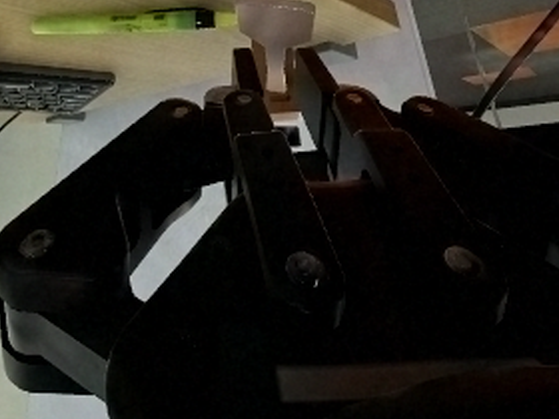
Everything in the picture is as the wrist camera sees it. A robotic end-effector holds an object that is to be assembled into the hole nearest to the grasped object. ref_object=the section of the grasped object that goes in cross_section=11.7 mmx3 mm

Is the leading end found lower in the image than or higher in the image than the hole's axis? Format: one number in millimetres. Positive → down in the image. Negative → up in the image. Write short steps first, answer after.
Leading end at (276, 89), hole at (279, 98)
Gap along the axis ≈ 8.0 mm
Pushed straight in, it lands at (276, 91)
Its miss has a component of 6.9 px up in the image
Scale that way ≈ 1.72 px/mm
Offset = 6.9 / 1.72 = 4.0 mm
Final answer: -4.0
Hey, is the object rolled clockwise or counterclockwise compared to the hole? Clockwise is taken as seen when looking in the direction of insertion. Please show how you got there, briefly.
Across its leading end, its midline runs from (266, 87) to (285, 90)
Matched to the hole, that would run from (266, 89) to (285, 88)
So it's rolled about 12° clockwise
Final answer: clockwise
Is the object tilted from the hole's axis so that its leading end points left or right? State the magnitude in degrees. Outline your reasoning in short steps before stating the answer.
Leading end at (276, 89)
50 mm back along its center line: (275, 72)
If it were straight, that would be at (274, 70)
The difference has a component of 0.8 px right
At about 2.1 px/mm, that's 0.8 / 2.1 = 0.4 mm
Its rear end leans asin(0.4 / 50) = 0° that way
Final answer: 0°
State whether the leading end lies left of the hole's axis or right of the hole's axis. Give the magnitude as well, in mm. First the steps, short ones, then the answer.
Leading end at (276, 89), hole at (279, 98)
Gap along the axis ≈ 8.0 mm
Pushed straight in, it lands at (276, 91)
Its miss has a component of 3.2 px left
Scale that way ≈ 1.68 px/mm
Offset = 3.2 / 1.68 = 1.9 mm
Final answer: 1.9 mm left
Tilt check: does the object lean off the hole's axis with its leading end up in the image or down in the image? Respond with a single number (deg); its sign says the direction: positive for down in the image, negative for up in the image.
-1
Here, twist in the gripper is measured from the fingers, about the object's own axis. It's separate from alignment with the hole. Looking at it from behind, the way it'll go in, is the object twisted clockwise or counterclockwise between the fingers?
clockwise
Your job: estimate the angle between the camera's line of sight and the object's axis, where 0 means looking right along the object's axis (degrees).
9
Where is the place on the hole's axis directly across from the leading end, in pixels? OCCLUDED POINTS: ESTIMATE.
(279, 96)
